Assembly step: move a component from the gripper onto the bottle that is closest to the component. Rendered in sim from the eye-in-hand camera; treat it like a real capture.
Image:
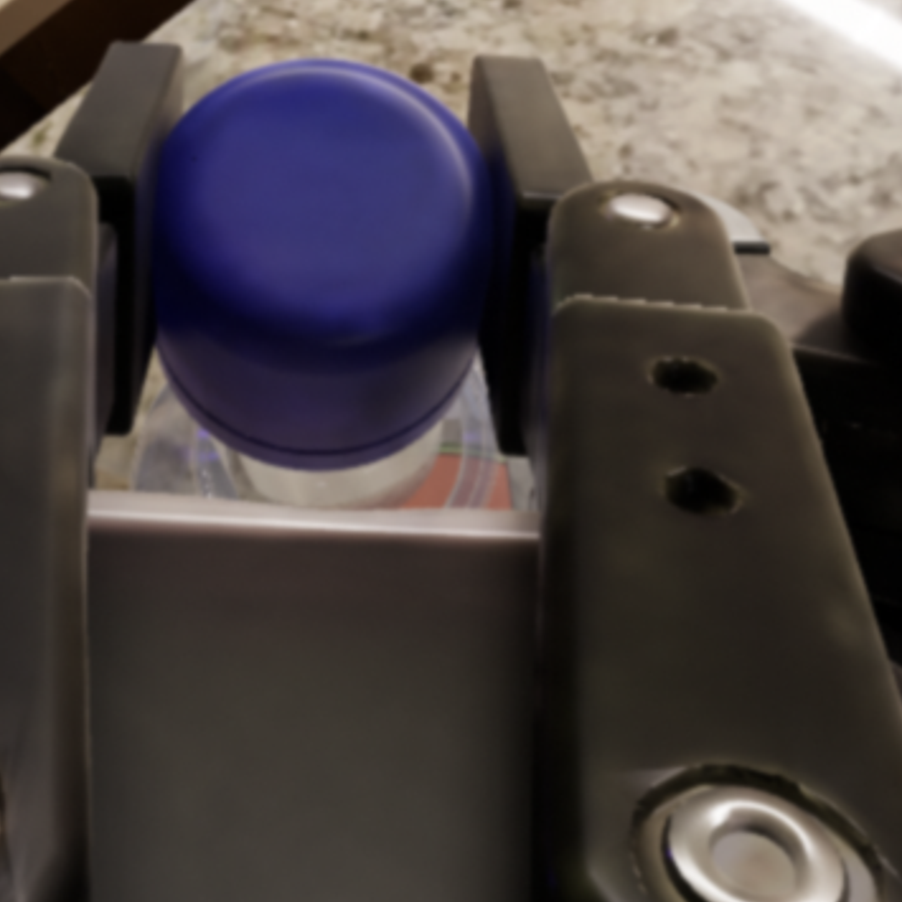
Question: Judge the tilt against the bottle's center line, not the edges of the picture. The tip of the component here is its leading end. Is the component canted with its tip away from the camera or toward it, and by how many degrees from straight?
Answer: Tip away from the camera, 3°

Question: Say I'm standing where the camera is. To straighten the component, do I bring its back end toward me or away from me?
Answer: Away

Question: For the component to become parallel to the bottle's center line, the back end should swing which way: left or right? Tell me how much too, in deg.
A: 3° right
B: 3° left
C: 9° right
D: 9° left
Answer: D

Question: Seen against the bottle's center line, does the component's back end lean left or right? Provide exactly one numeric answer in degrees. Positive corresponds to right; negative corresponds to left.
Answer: +9

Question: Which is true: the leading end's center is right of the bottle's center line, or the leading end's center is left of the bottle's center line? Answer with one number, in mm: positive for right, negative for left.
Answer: +1.1

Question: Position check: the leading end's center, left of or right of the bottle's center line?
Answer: Right

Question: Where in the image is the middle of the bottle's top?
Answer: (317, 354)

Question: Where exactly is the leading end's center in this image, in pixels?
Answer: (316, 309)

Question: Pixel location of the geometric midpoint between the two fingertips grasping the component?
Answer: (321, 144)

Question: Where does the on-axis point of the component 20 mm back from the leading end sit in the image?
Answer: (321, 198)

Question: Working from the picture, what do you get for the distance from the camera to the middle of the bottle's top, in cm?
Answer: 14.4 cm

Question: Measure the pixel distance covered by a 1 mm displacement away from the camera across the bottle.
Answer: 9.6

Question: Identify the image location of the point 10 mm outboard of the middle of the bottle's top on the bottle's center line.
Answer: (302, 305)

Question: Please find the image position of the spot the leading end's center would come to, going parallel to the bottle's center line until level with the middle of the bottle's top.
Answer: (323, 333)

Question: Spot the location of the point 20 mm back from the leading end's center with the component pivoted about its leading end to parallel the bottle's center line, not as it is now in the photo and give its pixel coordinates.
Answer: (282, 197)
